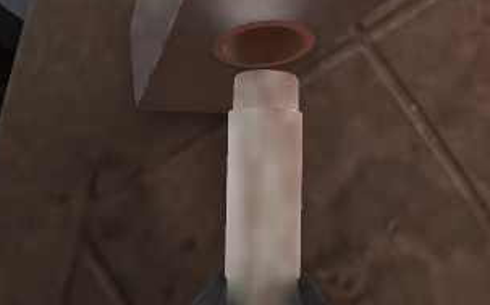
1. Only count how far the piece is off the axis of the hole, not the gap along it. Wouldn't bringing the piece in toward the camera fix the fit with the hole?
Yes
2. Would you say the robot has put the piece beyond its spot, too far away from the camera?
Yes
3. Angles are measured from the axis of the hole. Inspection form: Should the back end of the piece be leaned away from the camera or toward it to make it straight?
The back end should be leaned 6° toward the camera.
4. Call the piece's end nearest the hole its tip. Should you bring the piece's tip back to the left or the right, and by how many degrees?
The left, 7°
